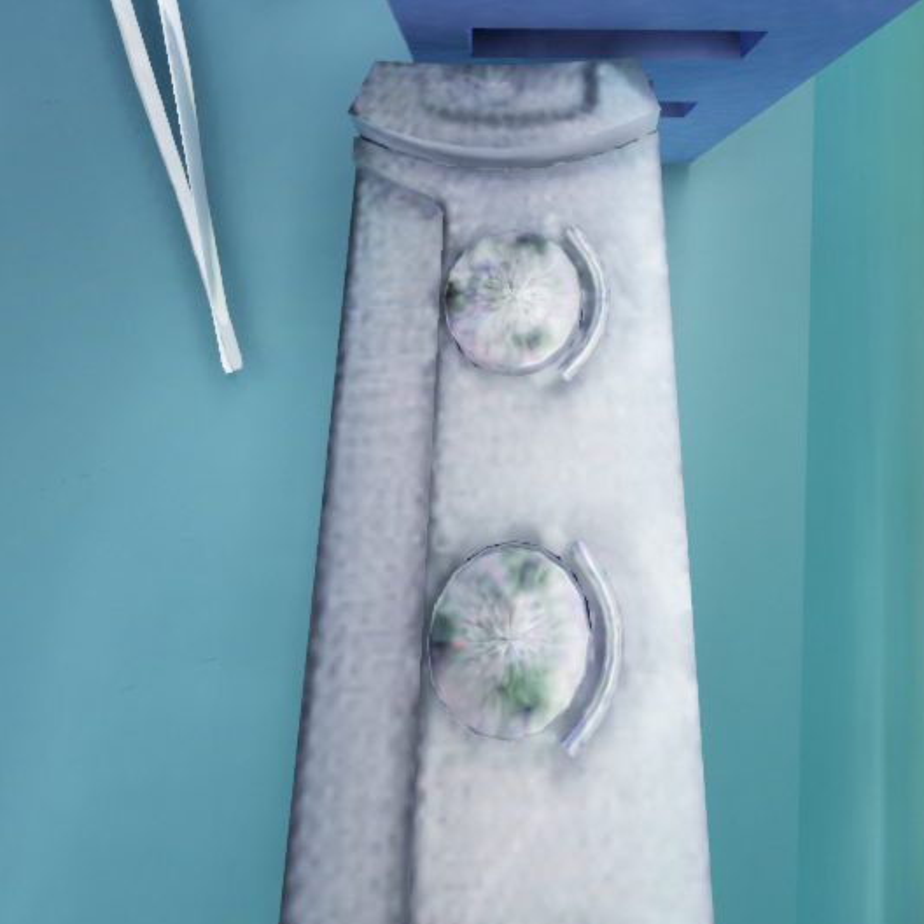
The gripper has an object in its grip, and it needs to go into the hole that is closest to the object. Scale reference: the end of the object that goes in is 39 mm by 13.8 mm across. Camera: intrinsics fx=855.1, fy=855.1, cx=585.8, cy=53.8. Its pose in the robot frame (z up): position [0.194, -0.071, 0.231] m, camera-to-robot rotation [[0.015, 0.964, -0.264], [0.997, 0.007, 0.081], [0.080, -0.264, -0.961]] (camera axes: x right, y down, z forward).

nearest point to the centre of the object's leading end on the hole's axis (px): [614, 81]
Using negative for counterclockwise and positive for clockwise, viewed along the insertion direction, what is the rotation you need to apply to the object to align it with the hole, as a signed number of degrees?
+3°
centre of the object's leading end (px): [509, 81]
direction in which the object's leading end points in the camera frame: [-0.03, -0.89, 0.46]
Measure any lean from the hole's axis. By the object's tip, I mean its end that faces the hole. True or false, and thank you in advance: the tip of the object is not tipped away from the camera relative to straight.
False
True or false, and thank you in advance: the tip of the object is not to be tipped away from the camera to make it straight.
True
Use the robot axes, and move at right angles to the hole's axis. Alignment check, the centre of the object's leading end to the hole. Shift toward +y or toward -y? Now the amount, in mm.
14.4 mm +y
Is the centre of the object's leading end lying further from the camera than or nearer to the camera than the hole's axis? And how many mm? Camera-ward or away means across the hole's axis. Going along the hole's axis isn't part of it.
0.8 mm nearer
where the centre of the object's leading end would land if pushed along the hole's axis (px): [509, 44]
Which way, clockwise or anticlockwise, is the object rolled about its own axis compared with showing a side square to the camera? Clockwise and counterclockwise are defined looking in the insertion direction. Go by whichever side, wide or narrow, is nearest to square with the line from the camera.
anticlockwise
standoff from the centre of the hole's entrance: 5.3 mm
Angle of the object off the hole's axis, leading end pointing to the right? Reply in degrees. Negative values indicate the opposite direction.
0
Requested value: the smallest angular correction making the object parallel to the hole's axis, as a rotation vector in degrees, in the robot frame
[0, 12, 0]
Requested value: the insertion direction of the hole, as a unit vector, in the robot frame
[-1.00, 0.00, 0.00]
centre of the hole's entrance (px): [613, 44]
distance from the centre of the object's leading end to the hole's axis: 14.4 mm
